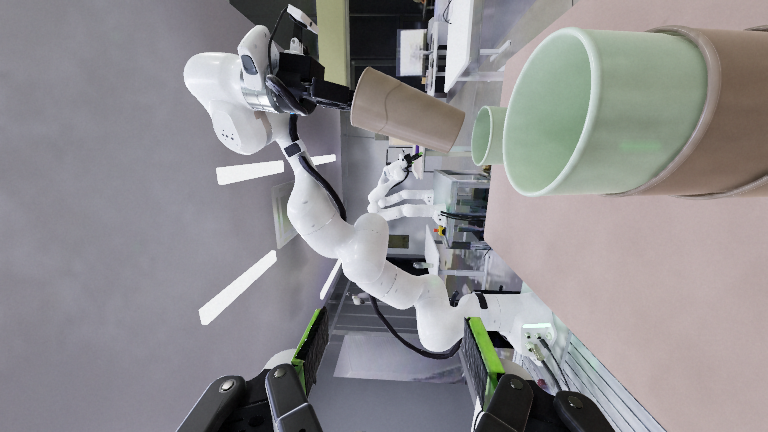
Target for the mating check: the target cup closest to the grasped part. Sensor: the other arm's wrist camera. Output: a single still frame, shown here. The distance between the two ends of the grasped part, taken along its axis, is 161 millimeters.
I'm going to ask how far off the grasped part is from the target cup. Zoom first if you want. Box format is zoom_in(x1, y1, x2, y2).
zoom_in(300, 40, 500, 240)
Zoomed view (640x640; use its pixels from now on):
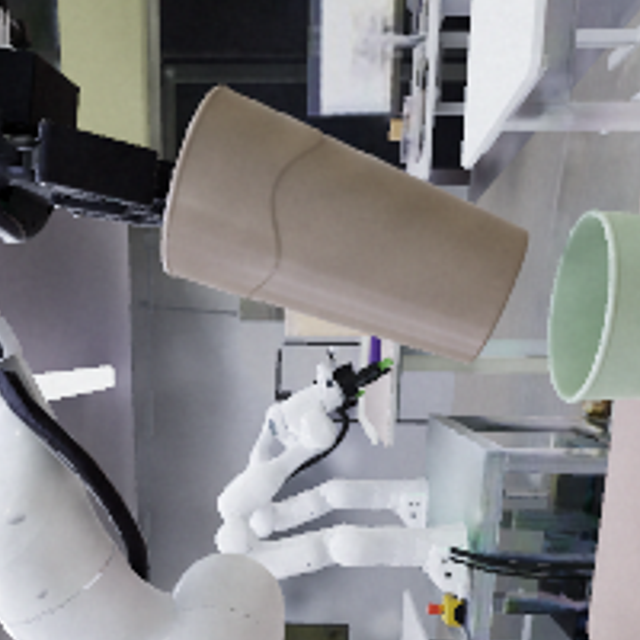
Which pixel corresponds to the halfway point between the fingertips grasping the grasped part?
(247, 205)
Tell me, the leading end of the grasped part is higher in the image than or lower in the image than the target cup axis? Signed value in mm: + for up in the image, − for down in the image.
4
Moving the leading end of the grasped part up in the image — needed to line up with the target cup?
No
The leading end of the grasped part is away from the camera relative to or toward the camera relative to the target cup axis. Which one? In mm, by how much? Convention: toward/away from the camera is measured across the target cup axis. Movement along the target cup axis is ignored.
Can't tell exactly from this view: somewhere between 8 mm toward and 13 mm away. A closer look or another angle would help.
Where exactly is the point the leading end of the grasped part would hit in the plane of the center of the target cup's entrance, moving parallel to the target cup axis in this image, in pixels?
(575, 300)
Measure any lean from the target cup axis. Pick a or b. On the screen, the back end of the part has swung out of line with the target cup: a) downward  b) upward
b
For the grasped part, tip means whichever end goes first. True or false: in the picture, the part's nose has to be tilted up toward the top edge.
True
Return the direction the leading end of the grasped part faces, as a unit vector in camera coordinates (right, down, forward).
[0.93, 0.36, -0.01]
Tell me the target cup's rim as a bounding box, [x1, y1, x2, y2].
[550, 216, 609, 397]
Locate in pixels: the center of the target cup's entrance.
(576, 309)
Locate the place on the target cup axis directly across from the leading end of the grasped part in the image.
(499, 308)
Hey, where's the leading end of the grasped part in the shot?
(499, 299)
